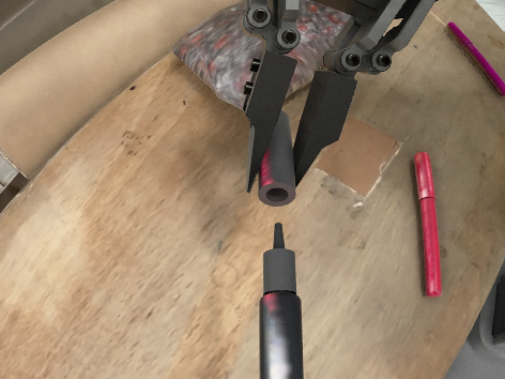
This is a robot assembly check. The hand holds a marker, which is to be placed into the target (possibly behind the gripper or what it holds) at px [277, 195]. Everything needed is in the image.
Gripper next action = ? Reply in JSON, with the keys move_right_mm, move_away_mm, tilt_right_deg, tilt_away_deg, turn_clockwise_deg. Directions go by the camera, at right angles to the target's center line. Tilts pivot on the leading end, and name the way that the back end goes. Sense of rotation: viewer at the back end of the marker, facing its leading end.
{"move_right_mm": -0.2, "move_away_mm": 0.0, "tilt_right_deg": 0, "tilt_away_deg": -8, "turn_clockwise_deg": 0}
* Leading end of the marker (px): [278, 223]
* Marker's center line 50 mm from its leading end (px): [281, 359]
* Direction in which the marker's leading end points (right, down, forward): [-0.01, -0.88, 0.48]
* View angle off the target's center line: 51°
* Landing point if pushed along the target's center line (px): [277, 194]
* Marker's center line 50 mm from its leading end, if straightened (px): [281, 356]
